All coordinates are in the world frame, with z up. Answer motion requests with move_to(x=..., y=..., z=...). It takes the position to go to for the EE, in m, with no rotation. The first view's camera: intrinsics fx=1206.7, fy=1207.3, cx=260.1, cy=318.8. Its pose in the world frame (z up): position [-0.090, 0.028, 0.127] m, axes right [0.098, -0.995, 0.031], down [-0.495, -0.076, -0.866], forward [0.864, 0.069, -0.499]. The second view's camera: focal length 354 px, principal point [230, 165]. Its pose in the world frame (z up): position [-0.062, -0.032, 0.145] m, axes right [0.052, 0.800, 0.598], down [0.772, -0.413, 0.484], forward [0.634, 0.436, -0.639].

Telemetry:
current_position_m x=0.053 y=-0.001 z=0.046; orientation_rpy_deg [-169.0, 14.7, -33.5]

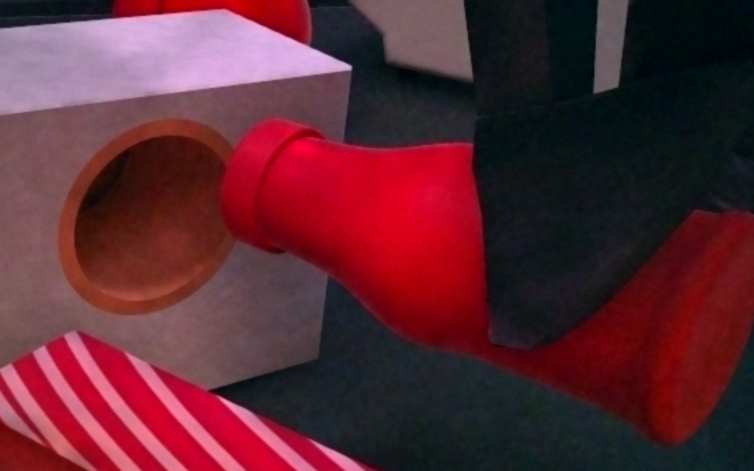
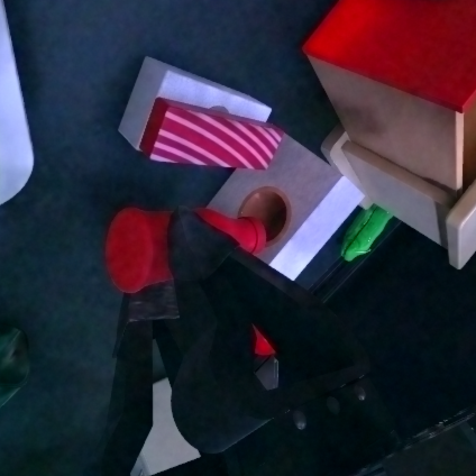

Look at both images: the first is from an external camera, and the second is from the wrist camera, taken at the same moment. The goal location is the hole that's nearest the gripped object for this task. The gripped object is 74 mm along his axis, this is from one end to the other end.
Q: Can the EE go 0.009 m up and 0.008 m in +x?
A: move_to(x=0.061, y=-0.001, z=0.055)
